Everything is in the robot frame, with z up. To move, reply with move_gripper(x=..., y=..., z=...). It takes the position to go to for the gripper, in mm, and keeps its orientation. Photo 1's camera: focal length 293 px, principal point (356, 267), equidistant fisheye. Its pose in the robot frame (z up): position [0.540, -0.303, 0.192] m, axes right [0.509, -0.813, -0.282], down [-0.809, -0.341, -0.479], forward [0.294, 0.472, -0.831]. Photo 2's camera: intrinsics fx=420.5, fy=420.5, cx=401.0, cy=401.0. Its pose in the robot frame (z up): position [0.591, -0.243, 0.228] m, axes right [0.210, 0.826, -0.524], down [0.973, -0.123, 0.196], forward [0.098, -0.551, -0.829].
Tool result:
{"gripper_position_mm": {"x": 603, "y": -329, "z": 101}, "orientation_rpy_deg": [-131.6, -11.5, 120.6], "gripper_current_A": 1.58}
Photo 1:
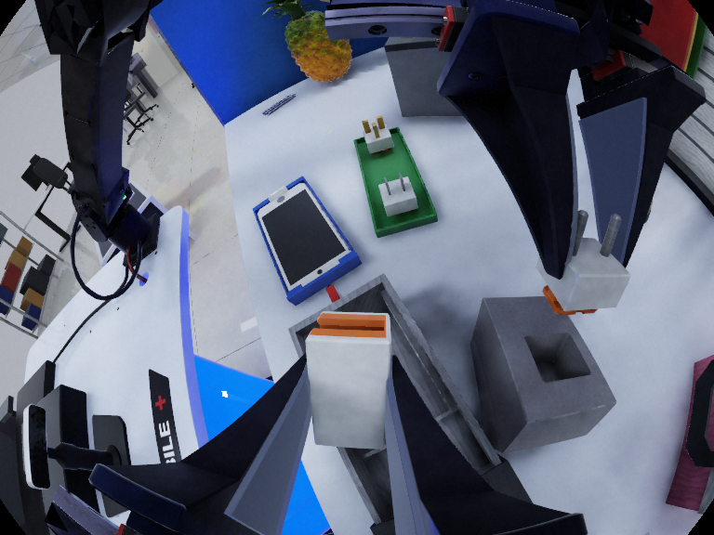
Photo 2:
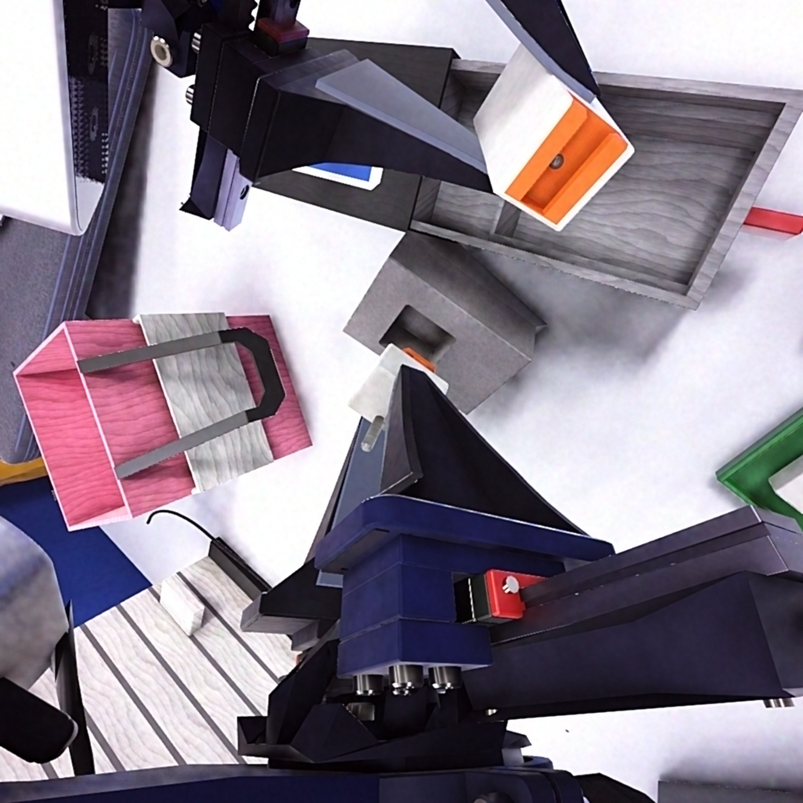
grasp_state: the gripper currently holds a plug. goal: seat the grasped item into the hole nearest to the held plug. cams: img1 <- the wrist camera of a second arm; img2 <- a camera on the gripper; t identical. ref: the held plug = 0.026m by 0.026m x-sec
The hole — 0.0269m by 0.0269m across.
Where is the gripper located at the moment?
{"x": 603, "y": -329, "z": 101}
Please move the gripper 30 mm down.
move_gripper(x=603, y=-329, z=71)
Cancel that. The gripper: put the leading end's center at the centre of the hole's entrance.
move_gripper(x=591, y=-338, z=74)
